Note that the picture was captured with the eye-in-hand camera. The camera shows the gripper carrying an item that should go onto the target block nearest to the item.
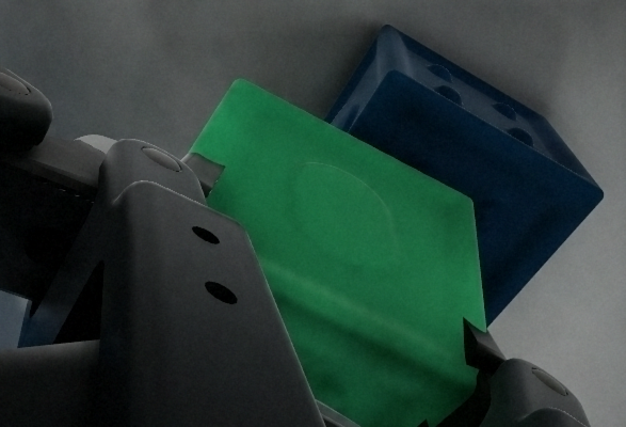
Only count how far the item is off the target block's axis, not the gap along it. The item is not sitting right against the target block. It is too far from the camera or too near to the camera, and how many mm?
Too near to the camera, by 2.0 mm.
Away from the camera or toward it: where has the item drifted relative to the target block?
Toward it
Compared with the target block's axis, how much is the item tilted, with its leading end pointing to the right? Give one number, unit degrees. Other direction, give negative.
4
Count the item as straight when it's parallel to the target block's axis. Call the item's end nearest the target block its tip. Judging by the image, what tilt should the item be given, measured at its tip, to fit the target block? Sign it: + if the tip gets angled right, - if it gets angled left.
-4°
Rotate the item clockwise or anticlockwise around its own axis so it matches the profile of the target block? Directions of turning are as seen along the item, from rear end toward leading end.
Clockwise
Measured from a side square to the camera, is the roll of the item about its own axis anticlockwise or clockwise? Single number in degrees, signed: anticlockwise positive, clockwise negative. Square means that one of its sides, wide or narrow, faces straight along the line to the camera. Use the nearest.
-14
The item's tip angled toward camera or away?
toward
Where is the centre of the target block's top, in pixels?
[426, 231]
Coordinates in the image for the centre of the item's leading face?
[301, 230]
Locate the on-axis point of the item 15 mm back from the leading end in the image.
[289, 271]
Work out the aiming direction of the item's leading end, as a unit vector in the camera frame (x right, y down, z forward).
[0.18, -0.54, 0.82]
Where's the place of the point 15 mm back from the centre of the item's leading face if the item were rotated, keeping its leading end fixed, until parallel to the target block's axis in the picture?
[294, 264]
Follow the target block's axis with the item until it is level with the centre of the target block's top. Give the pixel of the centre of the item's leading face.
[302, 222]
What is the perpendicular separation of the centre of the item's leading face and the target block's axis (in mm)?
28.0
